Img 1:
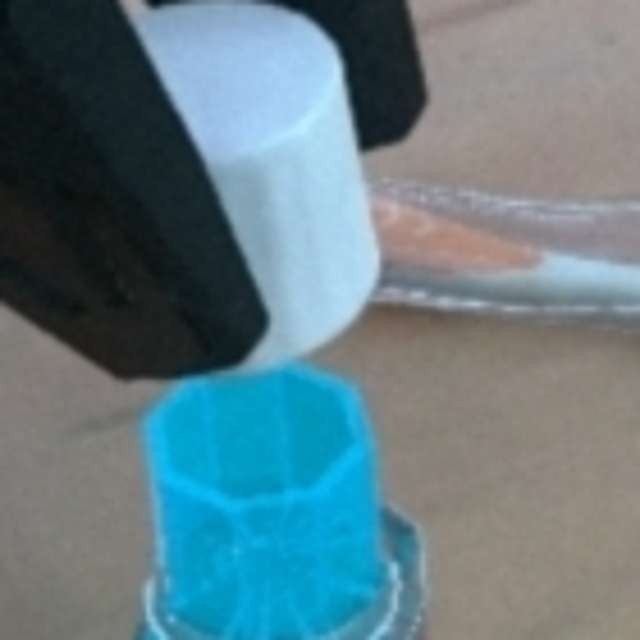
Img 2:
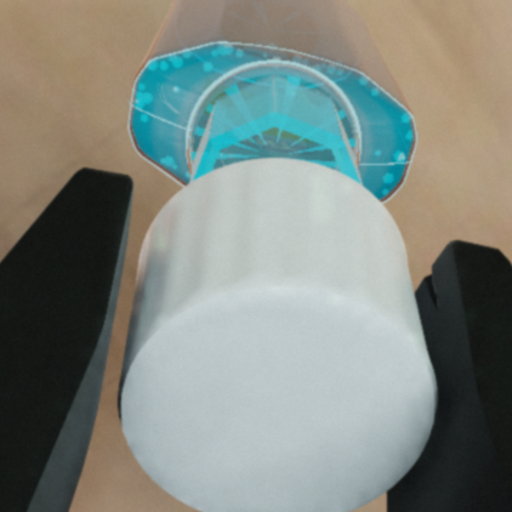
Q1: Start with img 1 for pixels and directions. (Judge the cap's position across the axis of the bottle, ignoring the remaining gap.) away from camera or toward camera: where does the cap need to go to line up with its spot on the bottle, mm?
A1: toward camera, 0.9 mm
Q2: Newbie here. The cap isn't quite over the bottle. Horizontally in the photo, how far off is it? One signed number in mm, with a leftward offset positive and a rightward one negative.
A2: +1.5 mm
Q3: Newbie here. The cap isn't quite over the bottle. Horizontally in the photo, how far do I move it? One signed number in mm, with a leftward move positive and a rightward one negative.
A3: -1.5 mm
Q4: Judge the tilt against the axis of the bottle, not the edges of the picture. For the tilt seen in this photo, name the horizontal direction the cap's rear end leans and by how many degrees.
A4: Left, 5°
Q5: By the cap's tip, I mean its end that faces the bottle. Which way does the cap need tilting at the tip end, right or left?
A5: Left
